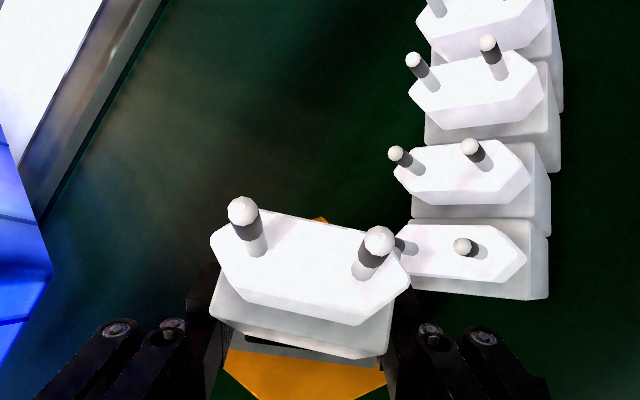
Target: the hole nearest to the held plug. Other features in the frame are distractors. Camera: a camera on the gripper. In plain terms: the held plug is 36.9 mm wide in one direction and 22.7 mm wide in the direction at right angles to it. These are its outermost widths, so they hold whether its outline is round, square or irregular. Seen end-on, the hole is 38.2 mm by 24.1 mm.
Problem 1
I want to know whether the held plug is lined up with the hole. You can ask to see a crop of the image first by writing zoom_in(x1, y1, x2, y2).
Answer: zoom_in(120, 60, 460, 400)
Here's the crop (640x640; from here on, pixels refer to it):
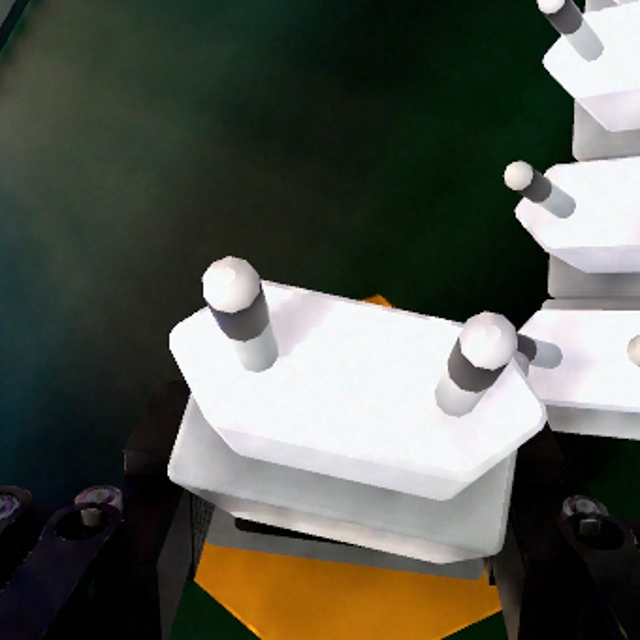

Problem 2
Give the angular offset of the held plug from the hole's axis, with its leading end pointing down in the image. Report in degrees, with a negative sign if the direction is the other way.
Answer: -2

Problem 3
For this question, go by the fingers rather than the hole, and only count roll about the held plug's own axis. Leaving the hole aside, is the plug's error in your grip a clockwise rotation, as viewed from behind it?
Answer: Yes

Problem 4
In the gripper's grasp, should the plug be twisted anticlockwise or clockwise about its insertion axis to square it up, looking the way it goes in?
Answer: Anticlockwise

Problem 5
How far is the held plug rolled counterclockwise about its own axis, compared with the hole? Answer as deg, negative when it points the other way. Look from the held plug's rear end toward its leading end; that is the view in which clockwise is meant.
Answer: -5

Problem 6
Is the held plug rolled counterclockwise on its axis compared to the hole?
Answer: No

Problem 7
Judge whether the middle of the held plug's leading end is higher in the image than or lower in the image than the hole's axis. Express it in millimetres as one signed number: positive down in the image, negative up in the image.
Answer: 0

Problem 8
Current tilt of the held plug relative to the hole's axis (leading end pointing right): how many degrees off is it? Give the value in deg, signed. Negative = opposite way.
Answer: 1

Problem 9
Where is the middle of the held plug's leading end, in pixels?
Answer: (352, 470)

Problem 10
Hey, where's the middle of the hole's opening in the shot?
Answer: (354, 472)

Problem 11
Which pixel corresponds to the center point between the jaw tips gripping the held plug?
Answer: (346, 455)

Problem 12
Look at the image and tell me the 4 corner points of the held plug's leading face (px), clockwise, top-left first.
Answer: (264, 383), (470, 428), (447, 566), (227, 515)

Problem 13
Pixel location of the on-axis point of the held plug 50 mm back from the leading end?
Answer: (354, 411)

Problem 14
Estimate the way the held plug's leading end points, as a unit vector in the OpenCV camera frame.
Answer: [-0.03, 0.38, 0.92]

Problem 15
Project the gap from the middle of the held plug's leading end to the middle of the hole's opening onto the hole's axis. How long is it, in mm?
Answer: Hard to tell when looking along the axis: about 2 to 17 mm. A look from the side would help.

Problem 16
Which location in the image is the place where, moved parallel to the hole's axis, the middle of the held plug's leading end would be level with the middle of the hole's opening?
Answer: (351, 475)

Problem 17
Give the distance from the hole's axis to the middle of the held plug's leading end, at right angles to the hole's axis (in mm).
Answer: 1 mm
